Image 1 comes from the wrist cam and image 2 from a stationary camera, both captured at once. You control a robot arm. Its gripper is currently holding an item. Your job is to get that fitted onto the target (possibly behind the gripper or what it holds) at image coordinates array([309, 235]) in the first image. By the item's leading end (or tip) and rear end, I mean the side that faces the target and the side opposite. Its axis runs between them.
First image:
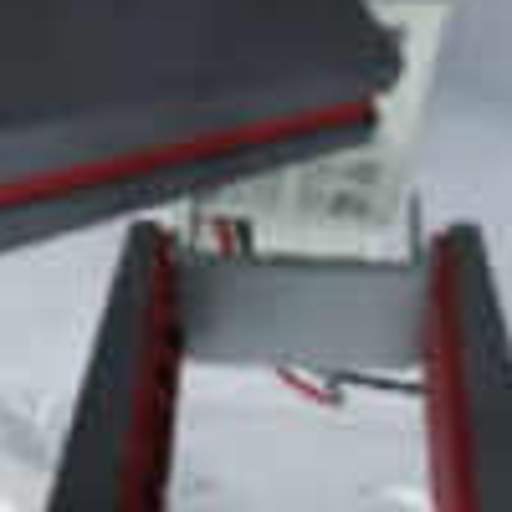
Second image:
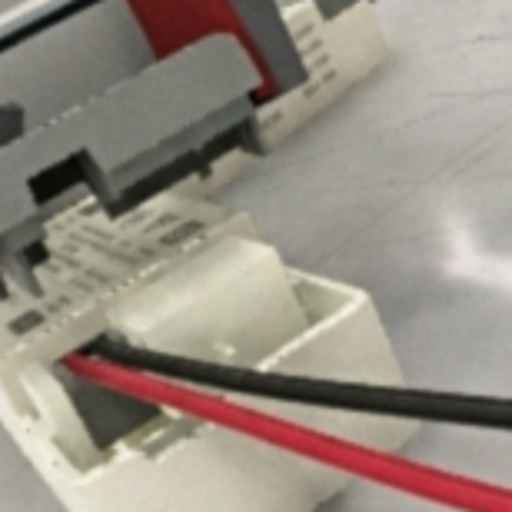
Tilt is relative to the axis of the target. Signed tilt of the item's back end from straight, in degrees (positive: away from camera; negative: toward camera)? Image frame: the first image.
-10°
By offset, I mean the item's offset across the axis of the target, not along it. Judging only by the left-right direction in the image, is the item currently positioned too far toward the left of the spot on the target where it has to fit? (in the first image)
Yes
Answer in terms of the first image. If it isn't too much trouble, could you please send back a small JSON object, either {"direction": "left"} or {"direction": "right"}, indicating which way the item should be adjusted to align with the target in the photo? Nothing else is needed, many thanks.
{"direction": "right"}
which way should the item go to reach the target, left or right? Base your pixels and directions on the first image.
right
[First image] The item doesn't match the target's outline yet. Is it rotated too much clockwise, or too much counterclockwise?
It's rotated too much counterclockwise.
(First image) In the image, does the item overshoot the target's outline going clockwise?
No.
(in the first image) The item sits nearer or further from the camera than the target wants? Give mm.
Nearer, 9.1 mm.
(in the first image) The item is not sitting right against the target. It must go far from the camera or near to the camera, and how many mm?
Far from the camera, by 9.1 mm.
